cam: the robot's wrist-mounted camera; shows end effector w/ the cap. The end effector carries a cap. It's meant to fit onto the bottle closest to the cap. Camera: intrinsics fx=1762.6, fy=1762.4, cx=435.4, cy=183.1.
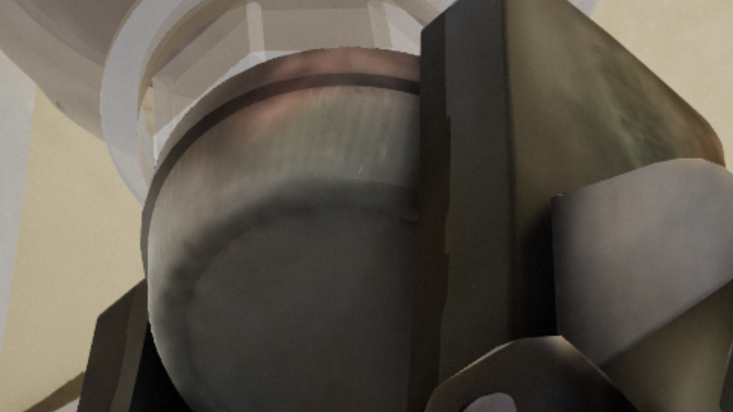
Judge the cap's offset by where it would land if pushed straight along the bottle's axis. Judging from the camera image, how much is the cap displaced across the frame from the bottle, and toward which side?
2.6 mm toward the right

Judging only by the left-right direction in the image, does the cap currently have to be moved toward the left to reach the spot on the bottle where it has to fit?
Yes

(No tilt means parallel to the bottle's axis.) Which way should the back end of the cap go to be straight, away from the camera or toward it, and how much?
Away from the camera, 4 degrees.

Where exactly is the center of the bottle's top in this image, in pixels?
(319, 185)

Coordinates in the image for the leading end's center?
(362, 233)

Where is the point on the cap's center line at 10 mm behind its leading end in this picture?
(352, 328)

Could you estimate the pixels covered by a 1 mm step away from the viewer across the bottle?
11.0

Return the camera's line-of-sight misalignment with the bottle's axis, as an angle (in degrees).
39

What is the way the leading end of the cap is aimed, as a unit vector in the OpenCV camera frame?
[0.03, -0.58, 0.81]

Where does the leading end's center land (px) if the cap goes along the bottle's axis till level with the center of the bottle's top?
(355, 184)
